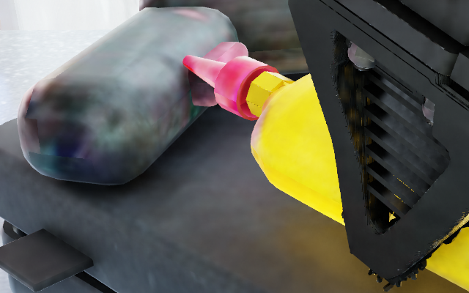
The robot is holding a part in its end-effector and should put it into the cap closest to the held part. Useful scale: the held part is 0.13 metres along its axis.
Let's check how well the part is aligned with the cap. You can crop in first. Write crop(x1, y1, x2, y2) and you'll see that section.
crop(220, 10, 360, 150)
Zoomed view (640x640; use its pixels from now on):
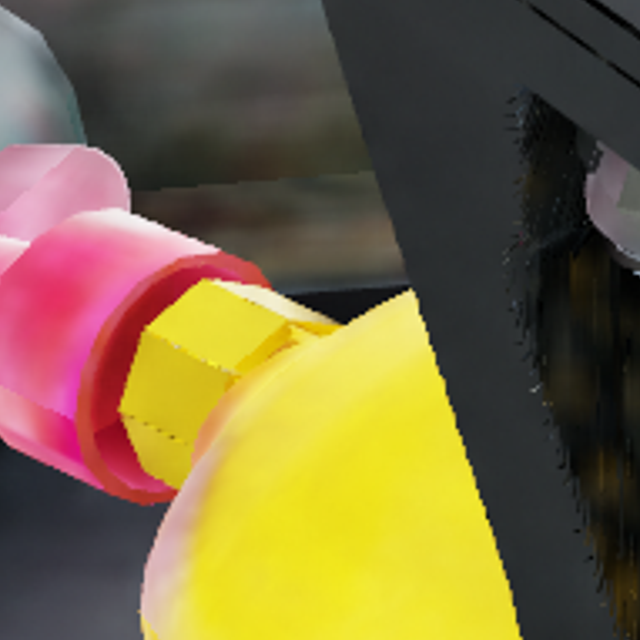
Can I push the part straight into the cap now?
Yes. It's lined up and straight, so push it straight in.
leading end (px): [203, 379]
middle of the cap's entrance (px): [180, 378]
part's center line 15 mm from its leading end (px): [347, 449]
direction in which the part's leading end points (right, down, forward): [-0.63, -0.35, 0.69]
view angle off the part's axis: 47 deg
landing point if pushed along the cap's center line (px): [183, 369]
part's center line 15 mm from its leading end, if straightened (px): [345, 448]
